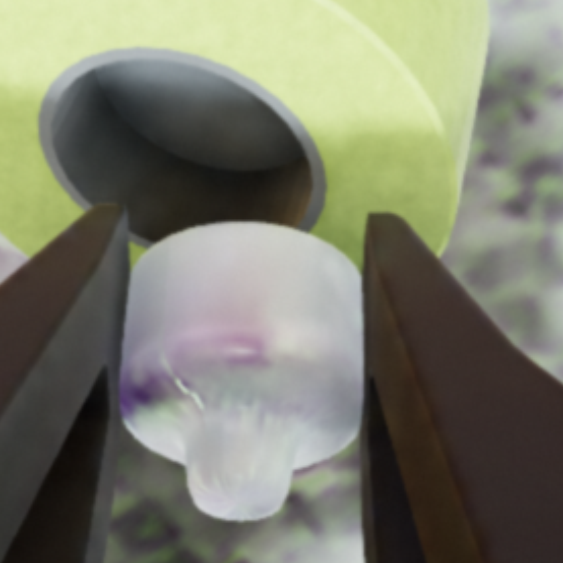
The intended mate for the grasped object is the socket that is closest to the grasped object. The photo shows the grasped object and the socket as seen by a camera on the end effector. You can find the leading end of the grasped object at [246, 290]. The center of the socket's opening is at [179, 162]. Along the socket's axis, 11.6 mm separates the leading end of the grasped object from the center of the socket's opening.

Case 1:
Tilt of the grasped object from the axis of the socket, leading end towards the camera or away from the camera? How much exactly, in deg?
1° towards
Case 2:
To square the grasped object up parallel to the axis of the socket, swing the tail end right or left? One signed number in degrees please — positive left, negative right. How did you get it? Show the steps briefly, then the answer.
Leading end at [246, 290]
20 mm back along its center line: [238, 492]
If it were straight, that would be at [186, 476]
The difference has a component of 54.8 px right
At about 12.02 px/mm, that's 54.8 / 12.02 = 4.6 mm
Its tail end leans asin(4.6 / 20) = 13° that way, so its leading end points left
Answer: 13
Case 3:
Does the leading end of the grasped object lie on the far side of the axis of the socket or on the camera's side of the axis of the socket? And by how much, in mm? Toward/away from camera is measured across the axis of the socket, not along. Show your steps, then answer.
Leading end at [246, 290], socket at [179, 162]
Gap along the axis ≈ 11.6 mm
Pushed straight in, it lands at [275, 201]
Its miss has a component of 3.3 px away from the camera
Scale that way ≈ 6.59 px/mm
Offset = 3.3 / 6.59 = 0.5 mm
Answer: 0.5 mm to the far side
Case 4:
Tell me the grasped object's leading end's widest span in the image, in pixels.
243
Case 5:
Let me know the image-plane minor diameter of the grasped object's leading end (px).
140
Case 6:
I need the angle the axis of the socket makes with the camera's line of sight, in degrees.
49
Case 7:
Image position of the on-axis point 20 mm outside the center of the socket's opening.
[115, 319]
